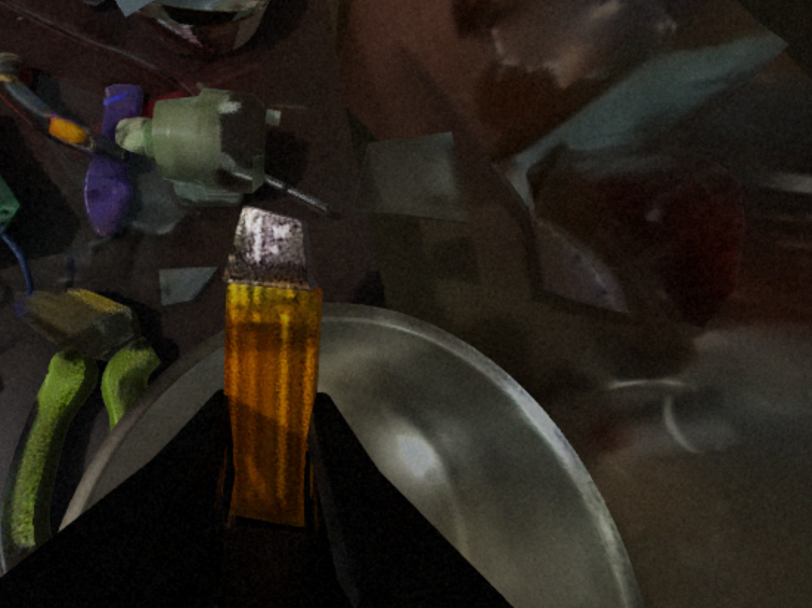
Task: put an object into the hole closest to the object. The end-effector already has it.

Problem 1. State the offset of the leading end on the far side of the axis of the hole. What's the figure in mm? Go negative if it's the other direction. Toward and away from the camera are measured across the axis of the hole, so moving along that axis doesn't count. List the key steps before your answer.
Leading end at [265, 507], hole at [279, 512]
Gap along the axis ≈ 4.7 mm
Pushed straight in, it lands at [264, 523]
Its miss has a component of 12.2 px toward the camera
Scale that way ≈ 2.68 px/mm
Offset = 12.2 / 2.68 = 4.6 mm
Final answer: -4.6
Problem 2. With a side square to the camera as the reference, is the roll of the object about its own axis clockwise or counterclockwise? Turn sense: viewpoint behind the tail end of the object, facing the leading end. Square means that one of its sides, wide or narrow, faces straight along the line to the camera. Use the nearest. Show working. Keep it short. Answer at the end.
Across its leading end, its midline runs from [227, 498] to [305, 516]
Square to the camera, that would run from [225, 504] to [305, 510]
So it's rolled about 11° clockwise
Final answer: clockwise
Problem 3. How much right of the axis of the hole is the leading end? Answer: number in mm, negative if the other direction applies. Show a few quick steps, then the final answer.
Leading end at [265, 507], hole at [279, 512]
Gap along the axis ≈ 4.7 mm
Pushed straight in, it lands at [264, 523]
Its miss has a component of 14.1 px left
Scale that way ≈ 3.48 px/mm
Offset = 14.1 / 3.48 = 4.1 mm
Final answer: -4.1
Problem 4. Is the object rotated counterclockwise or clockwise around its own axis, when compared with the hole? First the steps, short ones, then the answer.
Across its leading end, its midline runs from [227, 498] to [305, 516]
Matched to the hole, that would run from [226, 502] to [305, 511]
So it's rolled about 8° clockwise
Final answer: clockwise
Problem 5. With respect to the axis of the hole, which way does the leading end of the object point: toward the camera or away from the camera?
away
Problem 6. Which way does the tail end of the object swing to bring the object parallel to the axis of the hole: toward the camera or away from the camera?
away
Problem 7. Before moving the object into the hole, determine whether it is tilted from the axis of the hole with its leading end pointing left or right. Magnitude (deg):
0°
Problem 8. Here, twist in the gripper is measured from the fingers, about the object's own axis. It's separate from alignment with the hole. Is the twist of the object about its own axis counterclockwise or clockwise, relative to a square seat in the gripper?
clockwise
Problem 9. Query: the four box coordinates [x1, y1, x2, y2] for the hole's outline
[229, 492, 326, 535]
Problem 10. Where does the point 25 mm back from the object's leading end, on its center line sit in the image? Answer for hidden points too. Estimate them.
[272, 423]
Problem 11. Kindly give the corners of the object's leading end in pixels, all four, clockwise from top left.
[234, 485], [307, 501], [302, 532], [220, 513]
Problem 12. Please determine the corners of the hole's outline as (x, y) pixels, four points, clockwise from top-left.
[238, 492], [323, 500], [326, 535], [229, 525]
